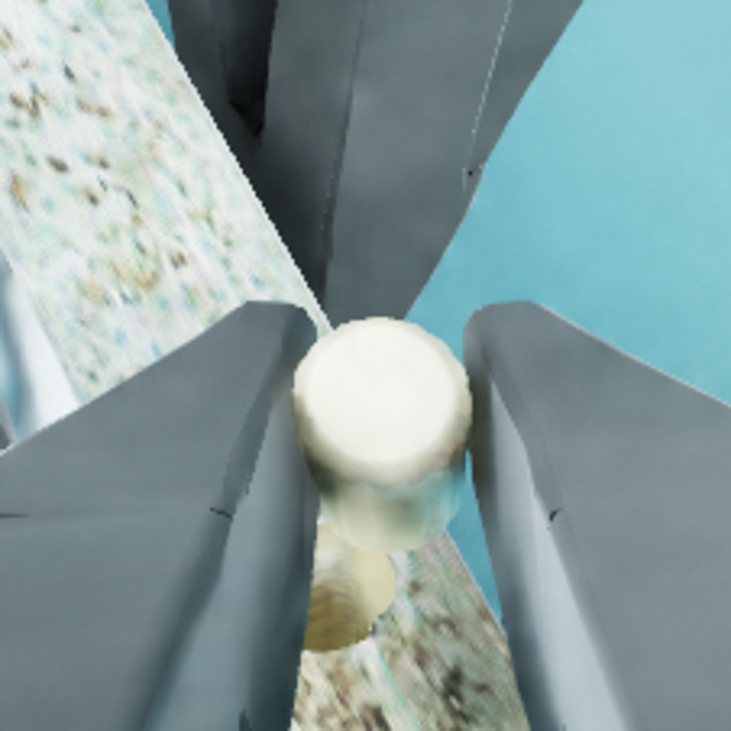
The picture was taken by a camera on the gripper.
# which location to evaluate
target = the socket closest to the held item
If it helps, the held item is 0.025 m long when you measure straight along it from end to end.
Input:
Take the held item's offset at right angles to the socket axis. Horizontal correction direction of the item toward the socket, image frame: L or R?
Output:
L

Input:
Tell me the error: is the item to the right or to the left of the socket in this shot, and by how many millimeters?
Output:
To the right, 3.7 millimeters

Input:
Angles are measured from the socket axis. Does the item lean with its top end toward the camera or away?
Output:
toward

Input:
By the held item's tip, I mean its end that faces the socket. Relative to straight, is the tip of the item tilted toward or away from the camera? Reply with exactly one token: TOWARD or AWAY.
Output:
AWAY
